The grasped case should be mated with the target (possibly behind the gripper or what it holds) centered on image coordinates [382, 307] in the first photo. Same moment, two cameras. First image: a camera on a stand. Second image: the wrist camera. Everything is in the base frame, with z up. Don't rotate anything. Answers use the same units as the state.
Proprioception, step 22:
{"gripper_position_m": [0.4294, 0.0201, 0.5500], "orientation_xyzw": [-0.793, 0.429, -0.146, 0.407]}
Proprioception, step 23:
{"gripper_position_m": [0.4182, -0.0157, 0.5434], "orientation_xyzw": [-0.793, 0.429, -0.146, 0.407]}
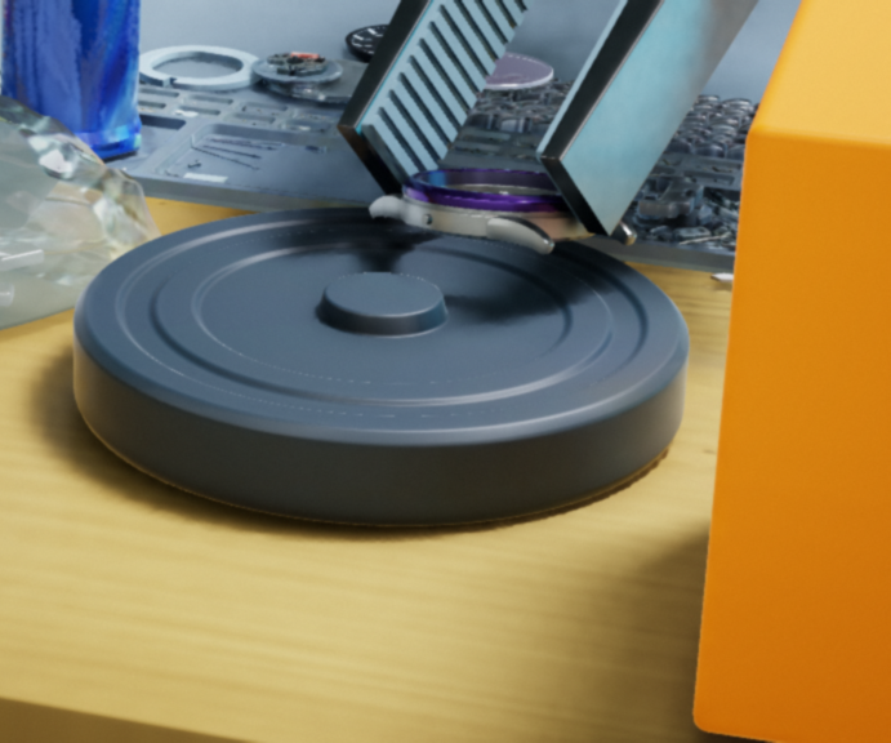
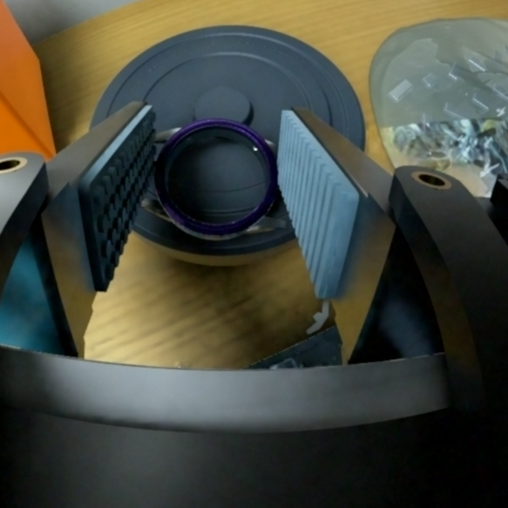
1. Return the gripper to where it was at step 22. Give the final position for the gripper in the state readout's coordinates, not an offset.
[0.4294, 0.0201, 0.5500]
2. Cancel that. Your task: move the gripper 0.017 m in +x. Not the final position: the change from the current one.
[0.0170, 0.0000, 0.0000]
